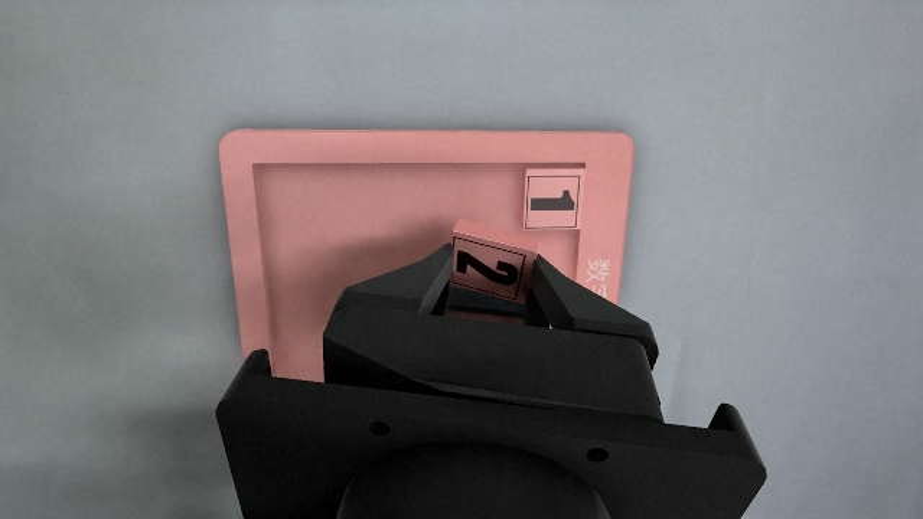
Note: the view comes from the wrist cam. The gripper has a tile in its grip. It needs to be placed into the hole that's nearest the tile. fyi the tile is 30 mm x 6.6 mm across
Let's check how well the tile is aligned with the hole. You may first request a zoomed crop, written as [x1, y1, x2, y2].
[420, 200, 580, 360]
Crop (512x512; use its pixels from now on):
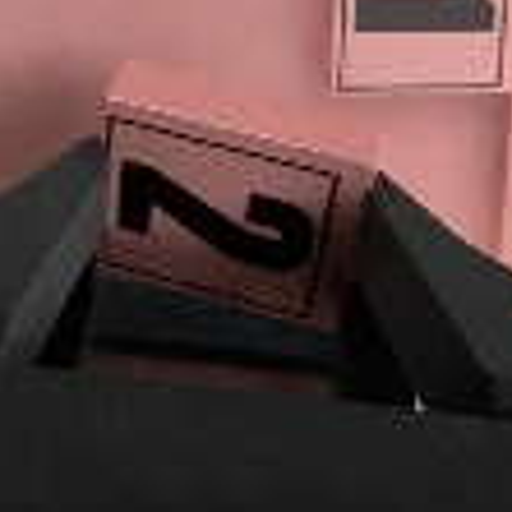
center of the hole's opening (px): (208, 326)
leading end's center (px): (219, 279)
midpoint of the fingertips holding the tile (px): (227, 198)
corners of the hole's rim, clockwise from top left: (73, 273), (349, 306), (347, 381), (62, 347)
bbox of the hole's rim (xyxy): [62, 273, 349, 381]
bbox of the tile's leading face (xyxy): [92, 227, 346, 334]
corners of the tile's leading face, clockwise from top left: (109, 227), (346, 292), (334, 334), (92, 267)
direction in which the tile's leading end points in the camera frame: [-0.06, 0.65, 0.76]
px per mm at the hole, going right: 8.1
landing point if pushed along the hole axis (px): (213, 313)
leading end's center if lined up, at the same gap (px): (213, 293)
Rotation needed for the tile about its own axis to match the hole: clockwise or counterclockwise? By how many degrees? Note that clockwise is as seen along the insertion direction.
counterclockwise, 11°
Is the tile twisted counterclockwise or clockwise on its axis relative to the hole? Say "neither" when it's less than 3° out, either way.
clockwise
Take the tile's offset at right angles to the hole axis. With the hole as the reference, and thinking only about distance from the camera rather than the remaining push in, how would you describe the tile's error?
Further from the camera than the target
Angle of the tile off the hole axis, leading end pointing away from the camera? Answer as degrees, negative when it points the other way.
0
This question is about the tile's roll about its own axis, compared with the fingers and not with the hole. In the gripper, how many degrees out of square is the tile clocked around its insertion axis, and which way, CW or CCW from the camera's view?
11° CW
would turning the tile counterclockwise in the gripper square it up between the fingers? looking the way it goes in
yes
